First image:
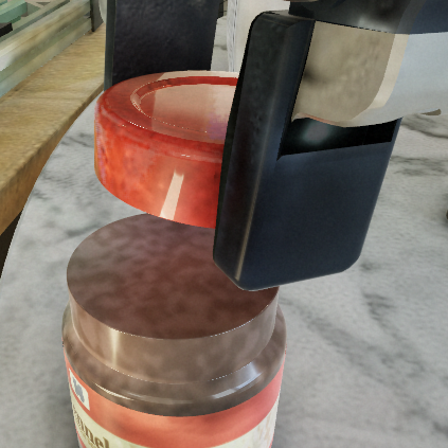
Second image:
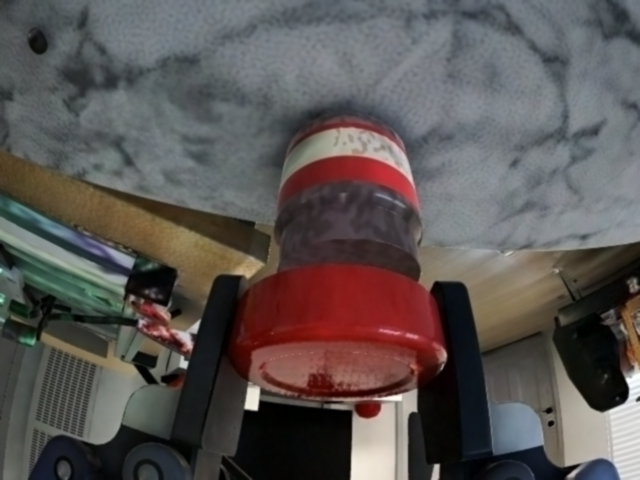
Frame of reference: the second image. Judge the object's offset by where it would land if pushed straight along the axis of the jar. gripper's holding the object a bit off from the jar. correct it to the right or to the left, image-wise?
to the right
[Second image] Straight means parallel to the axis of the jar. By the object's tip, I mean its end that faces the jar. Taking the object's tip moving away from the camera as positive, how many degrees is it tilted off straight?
7°
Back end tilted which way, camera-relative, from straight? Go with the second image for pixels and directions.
Toward the camera.
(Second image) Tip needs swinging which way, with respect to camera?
Toward the camera.
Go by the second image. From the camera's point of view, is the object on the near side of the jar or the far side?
The near side.
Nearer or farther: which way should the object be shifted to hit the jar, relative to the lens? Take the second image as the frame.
Farther
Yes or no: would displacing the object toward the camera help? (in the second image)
No
